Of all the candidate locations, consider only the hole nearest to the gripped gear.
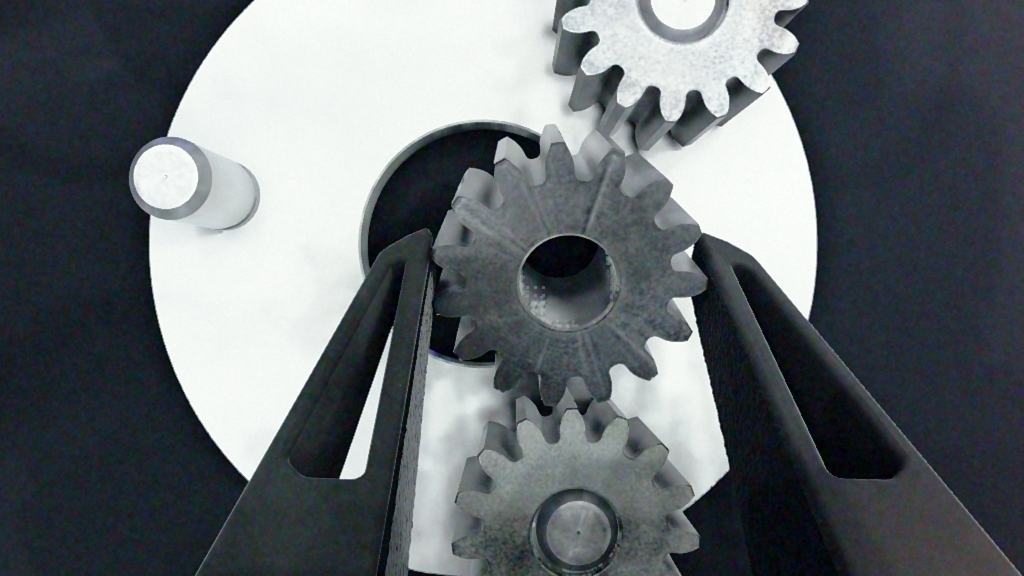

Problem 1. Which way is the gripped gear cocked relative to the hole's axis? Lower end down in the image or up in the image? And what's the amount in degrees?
up, 18 deg
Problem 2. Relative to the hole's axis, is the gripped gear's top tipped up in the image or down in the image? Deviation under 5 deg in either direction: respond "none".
down
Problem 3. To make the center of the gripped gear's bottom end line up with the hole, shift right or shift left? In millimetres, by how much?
left, 14.8 mm
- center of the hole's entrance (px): [482, 243]
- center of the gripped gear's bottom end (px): [558, 239]
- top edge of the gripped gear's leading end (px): [561, 123]
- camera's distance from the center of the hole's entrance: 14.6 cm
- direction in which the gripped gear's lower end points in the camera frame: [0.01, -0.32, 0.95]
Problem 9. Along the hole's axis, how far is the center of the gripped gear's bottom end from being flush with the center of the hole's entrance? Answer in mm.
Hard to tell from nearly end-on: probably 9 to 24 mm. A look from the side would help.
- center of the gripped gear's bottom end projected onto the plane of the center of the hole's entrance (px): [555, 243]
